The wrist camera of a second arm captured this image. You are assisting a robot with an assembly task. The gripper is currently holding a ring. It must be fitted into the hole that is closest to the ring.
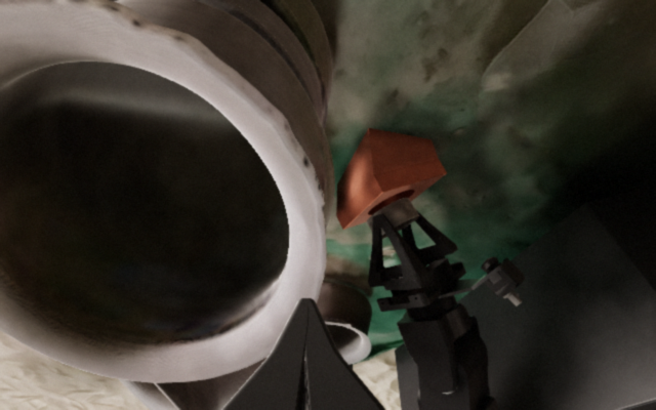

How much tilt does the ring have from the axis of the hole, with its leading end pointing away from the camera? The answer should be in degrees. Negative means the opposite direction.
-2
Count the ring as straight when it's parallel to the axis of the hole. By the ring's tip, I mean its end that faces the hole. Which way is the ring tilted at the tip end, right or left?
Left
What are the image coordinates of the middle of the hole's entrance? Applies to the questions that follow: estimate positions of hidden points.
(391, 202)
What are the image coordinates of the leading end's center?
(387, 210)
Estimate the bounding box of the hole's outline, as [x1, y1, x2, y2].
[368, 189, 414, 215]
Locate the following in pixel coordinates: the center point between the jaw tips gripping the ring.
(391, 209)
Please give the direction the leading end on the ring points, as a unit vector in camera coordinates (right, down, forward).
[-0.46, -0.85, 0.26]
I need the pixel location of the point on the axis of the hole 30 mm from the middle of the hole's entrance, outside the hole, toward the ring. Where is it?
(402, 224)
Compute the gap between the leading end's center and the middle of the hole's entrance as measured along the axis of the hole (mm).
5.7 mm
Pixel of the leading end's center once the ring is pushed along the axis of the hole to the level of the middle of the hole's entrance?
(384, 205)
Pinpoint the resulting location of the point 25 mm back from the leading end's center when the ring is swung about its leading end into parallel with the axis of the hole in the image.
(396, 228)
